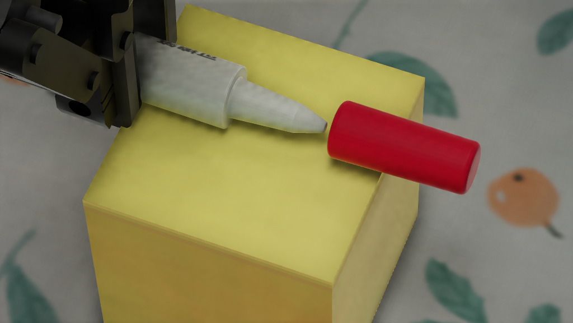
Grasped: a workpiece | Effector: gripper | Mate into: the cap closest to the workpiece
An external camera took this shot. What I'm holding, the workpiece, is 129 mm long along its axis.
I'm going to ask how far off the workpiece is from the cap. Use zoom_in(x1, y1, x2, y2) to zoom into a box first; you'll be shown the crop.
zoom_in(200, 40, 380, 220)
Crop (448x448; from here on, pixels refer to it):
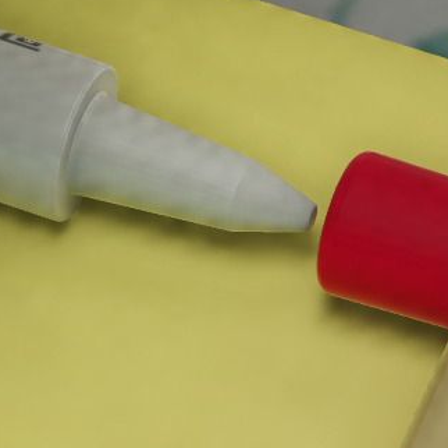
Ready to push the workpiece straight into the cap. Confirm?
Yes. It's lined up and straight, so slide it straight in.
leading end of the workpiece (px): [313, 218]
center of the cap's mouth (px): [339, 219]
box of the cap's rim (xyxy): [316, 159, 361, 279]
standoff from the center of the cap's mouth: 3 mm
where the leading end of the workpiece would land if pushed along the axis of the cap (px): [340, 226]
